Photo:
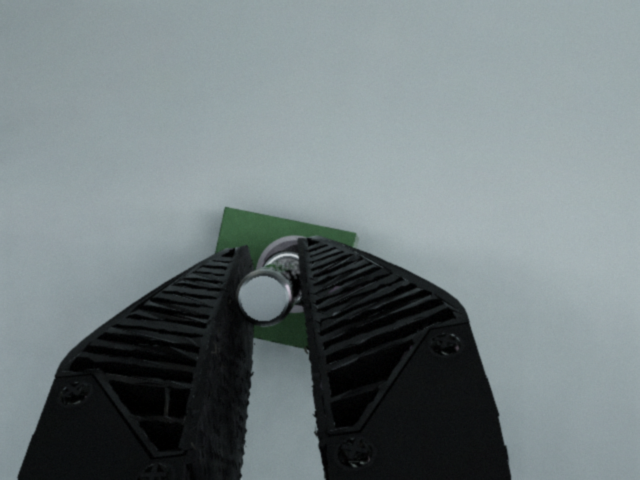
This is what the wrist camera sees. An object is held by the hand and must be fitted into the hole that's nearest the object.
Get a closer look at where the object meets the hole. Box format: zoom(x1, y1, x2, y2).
zoom(220, 210, 350, 340)
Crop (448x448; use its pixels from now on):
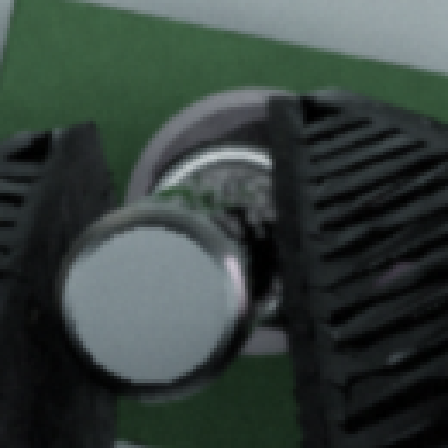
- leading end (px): [235, 232]
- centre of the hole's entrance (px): [255, 220]
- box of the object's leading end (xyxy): [140, 137, 331, 327]
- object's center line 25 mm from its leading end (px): [206, 257]
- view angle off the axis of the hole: 7.4°
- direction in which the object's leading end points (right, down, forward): [0.03, -0.01, 1.00]

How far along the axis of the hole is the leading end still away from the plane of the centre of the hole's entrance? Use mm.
Hard to tell when looking along the axis: roughly 0 to 15 mm. A look from the side would help.
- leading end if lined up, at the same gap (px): [250, 220]
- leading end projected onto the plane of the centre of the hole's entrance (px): [240, 232]

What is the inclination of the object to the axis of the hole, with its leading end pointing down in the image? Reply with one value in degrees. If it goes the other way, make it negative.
-4.2

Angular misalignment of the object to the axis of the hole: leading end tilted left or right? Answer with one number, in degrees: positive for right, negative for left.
-3.3

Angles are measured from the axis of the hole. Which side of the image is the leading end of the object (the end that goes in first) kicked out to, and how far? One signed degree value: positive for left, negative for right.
3.3°

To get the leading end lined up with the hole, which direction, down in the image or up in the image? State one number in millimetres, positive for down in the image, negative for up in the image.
-1

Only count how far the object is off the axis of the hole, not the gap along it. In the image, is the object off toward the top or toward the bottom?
Bottom
